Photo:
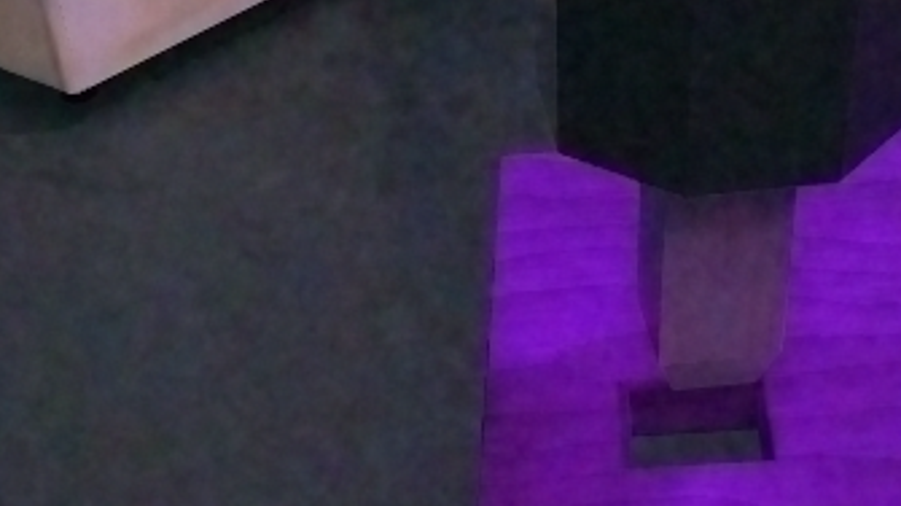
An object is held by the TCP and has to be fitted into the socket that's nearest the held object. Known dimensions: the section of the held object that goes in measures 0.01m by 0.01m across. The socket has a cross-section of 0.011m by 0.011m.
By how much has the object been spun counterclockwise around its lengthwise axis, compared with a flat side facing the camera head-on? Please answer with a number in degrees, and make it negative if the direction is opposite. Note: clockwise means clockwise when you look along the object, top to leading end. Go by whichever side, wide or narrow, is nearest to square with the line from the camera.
+14
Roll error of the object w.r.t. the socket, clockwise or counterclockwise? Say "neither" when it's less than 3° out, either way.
Counterclockwise
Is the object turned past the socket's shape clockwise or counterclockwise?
counterclockwise
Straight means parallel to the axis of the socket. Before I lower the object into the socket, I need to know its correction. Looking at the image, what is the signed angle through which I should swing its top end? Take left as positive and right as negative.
4°
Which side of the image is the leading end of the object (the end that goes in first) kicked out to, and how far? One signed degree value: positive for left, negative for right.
4°
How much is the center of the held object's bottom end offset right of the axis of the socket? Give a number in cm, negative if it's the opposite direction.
+0.09
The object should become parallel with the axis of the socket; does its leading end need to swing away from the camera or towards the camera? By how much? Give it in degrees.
Towards, 2°
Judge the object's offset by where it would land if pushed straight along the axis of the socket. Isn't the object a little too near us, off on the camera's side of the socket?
No
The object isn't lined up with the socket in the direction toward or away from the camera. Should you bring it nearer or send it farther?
Nearer
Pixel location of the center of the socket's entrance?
(696, 416)
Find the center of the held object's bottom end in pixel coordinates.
(705, 362)
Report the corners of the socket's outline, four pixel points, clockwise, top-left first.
(624, 380), (762, 372), (773, 455), (627, 464)
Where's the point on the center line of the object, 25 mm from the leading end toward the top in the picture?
(721, 90)
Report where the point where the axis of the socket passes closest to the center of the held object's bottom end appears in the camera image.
(695, 382)
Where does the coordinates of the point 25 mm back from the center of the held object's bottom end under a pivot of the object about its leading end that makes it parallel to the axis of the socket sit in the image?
(697, 85)
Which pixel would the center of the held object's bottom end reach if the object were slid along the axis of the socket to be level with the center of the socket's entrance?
(706, 396)
